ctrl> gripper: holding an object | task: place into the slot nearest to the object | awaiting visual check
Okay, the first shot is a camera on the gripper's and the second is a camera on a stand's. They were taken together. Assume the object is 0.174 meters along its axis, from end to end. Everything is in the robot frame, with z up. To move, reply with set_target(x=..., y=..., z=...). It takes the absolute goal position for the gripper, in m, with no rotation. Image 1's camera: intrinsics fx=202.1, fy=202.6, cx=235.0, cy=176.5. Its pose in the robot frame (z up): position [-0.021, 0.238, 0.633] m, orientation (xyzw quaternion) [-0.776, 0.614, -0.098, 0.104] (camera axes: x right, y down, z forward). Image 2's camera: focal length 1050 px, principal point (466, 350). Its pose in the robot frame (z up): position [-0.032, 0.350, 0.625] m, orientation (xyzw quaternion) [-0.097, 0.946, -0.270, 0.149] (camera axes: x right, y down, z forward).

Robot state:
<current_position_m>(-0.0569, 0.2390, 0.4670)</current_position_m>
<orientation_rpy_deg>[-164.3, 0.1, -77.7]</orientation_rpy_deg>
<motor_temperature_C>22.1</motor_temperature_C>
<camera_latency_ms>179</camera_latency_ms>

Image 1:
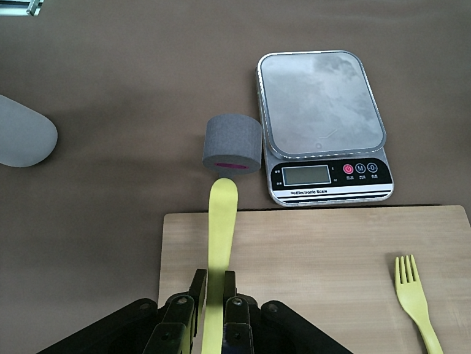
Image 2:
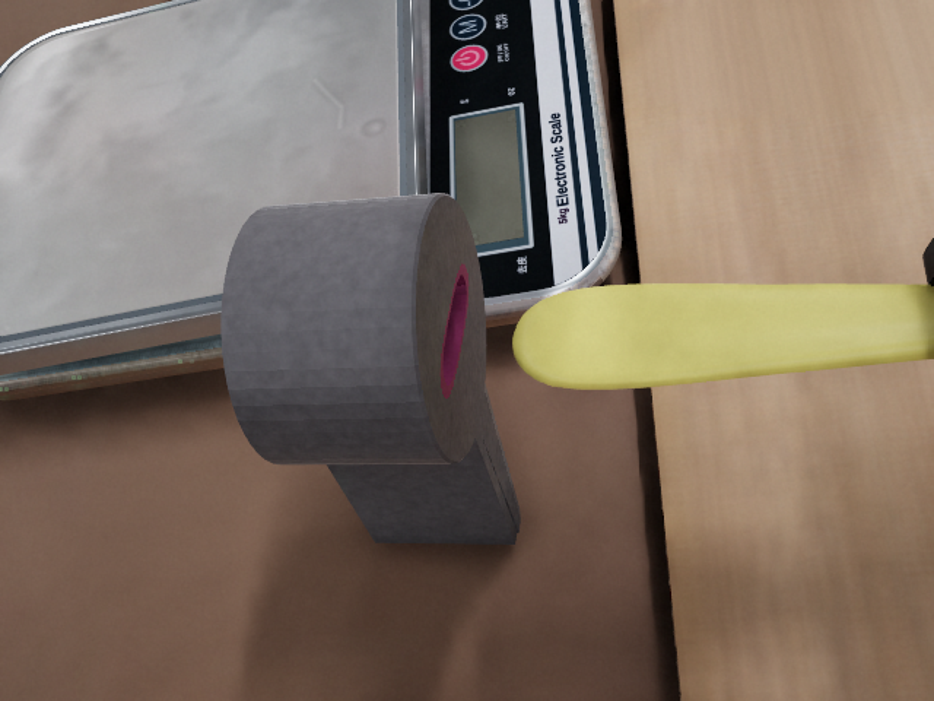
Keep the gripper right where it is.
set_target(x=-0.0569, y=0.2390, z=0.4670)

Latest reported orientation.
[-164.3, 0.1, -77.7]
